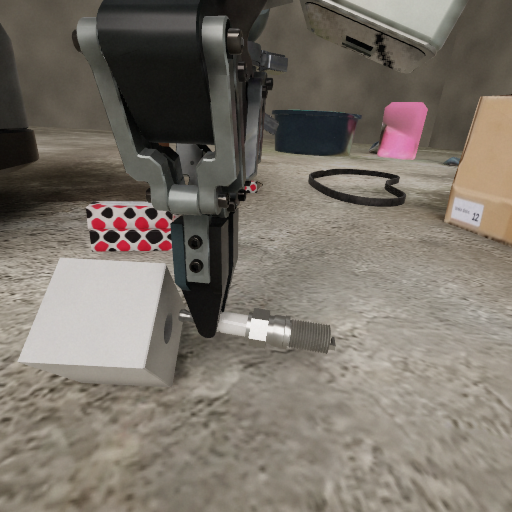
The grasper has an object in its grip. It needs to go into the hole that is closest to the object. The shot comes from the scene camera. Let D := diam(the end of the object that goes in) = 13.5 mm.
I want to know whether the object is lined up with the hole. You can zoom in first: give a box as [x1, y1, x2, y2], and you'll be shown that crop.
[130, 220, 290, 380]
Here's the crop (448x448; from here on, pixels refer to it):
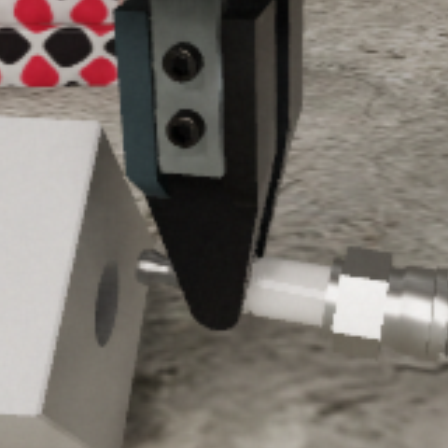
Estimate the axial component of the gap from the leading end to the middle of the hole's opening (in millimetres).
4.4
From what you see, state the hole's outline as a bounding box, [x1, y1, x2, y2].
[95, 258, 119, 347]
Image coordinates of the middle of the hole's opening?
x=107, y=302
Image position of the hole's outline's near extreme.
x=96, y=302
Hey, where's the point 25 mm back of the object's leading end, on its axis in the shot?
x=278, y=288
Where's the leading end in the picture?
x=141, y=266
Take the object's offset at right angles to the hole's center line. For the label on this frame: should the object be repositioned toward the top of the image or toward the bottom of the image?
Bottom
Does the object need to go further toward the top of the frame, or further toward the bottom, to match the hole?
Further toward the bottom
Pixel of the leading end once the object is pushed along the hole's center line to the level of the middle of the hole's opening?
x=116, y=264
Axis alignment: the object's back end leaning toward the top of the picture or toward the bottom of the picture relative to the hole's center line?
down
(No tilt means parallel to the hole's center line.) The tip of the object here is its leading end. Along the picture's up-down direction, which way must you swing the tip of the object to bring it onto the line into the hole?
Downward
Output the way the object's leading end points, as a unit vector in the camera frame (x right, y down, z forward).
[-0.99, -0.14, 0.09]
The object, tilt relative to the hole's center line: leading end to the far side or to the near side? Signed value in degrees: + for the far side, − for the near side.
4.4
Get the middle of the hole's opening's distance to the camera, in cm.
16.1 cm
